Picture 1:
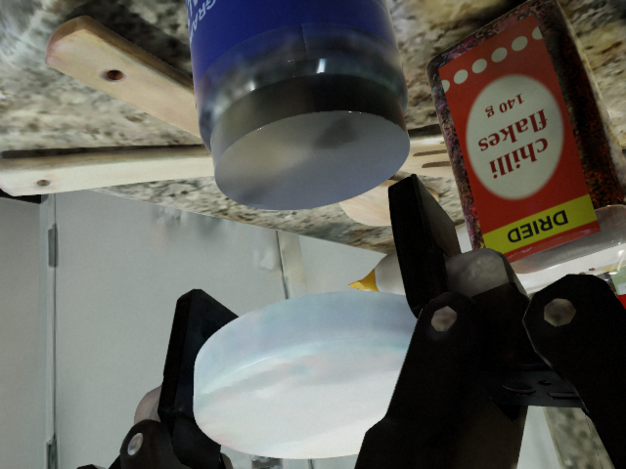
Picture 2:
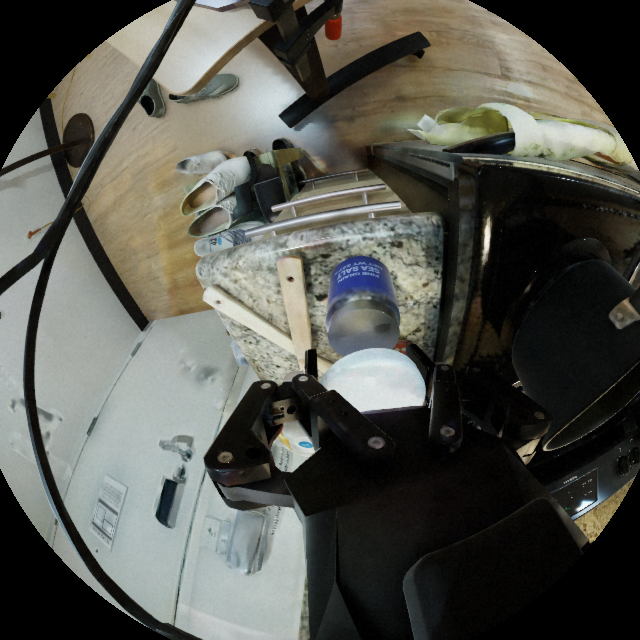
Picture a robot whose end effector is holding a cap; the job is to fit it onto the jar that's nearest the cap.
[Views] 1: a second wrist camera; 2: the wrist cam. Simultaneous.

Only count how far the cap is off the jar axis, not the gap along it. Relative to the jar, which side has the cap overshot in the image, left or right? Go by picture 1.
Left
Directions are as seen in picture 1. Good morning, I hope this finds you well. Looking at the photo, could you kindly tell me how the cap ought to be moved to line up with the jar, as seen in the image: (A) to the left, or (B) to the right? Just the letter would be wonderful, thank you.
B
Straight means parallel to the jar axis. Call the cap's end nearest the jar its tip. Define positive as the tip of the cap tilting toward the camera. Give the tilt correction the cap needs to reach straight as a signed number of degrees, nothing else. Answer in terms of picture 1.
19
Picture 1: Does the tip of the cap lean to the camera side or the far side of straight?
It leans to the far side, by 19°.
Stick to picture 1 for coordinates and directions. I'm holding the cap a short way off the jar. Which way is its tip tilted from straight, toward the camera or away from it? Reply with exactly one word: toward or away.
away
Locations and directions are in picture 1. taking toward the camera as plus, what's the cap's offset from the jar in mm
+9 mm
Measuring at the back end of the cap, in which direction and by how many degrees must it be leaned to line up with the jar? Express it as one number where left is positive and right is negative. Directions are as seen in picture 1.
-3°
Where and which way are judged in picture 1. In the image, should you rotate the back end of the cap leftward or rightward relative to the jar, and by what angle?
Rightward, 3°
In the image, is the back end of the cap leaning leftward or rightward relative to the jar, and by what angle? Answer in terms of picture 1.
Leftward, 3°
